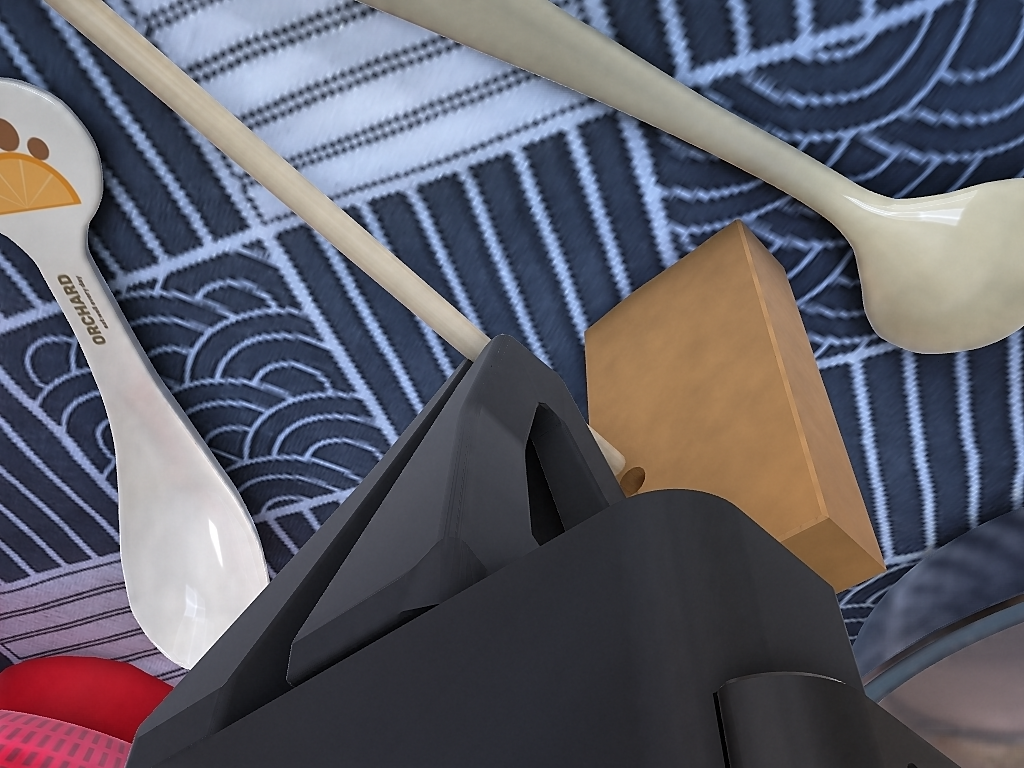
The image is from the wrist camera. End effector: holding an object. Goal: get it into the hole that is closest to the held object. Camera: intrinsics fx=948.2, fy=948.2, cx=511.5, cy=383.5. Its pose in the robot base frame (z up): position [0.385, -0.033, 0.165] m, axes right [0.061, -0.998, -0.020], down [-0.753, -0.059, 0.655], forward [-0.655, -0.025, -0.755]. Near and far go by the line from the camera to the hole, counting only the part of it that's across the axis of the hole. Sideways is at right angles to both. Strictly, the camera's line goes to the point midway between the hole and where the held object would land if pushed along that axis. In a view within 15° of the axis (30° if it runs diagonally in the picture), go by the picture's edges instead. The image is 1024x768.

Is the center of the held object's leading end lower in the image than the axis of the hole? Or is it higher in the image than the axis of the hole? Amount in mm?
0.3 mm higher
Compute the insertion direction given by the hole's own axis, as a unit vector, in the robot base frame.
[-0.68, -0.73, 0.00]
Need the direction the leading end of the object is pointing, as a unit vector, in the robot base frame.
[-0.68, -0.73, 0.06]
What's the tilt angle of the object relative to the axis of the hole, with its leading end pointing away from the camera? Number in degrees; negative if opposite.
-3
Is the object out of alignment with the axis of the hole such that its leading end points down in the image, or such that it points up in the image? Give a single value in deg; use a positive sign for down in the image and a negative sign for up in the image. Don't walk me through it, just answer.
1
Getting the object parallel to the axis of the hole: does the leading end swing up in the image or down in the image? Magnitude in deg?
1° up
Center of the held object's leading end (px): (617, 467)
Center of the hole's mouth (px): (631, 481)
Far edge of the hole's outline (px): (623, 475)
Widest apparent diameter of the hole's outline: 34 px
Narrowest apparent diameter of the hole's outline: 21 px
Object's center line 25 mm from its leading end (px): (517, 381)
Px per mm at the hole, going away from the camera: 3.5
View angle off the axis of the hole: 53°
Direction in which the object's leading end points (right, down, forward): [0.69, 0.59, 0.42]
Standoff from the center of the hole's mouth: 4.0 mm
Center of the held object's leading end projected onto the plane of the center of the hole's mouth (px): (632, 479)
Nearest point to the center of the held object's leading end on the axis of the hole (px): (616, 469)
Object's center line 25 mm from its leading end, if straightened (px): (517, 386)
